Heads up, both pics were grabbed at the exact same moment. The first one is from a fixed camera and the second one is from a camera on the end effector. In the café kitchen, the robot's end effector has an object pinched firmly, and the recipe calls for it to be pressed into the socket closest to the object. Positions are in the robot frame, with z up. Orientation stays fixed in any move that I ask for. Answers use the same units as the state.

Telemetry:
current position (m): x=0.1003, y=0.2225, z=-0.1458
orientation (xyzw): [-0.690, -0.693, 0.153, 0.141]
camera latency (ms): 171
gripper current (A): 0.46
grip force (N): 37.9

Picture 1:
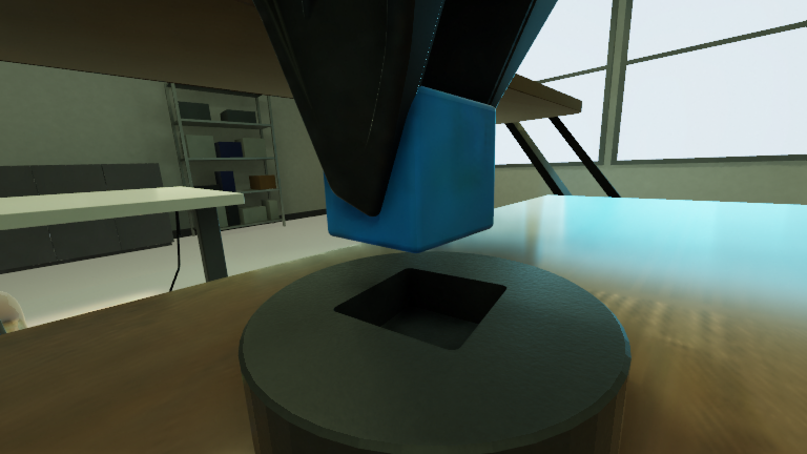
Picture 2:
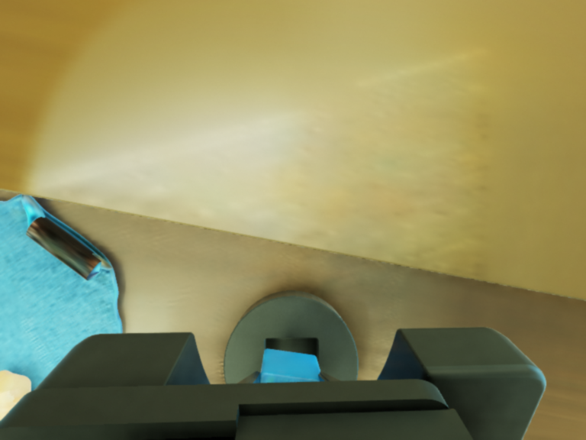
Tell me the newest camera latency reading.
171 ms
